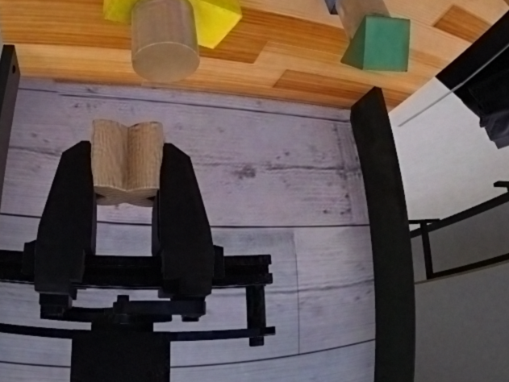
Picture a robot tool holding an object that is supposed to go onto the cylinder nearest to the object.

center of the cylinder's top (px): [165, 64]
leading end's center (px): [126, 135]
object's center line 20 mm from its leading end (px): [125, 185]
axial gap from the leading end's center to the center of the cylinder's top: 32.0 mm
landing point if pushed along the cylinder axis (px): [127, 66]
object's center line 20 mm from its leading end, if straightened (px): [126, 185]
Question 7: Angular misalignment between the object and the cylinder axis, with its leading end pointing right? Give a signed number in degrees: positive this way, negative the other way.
0.3
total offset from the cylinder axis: 15.9 mm
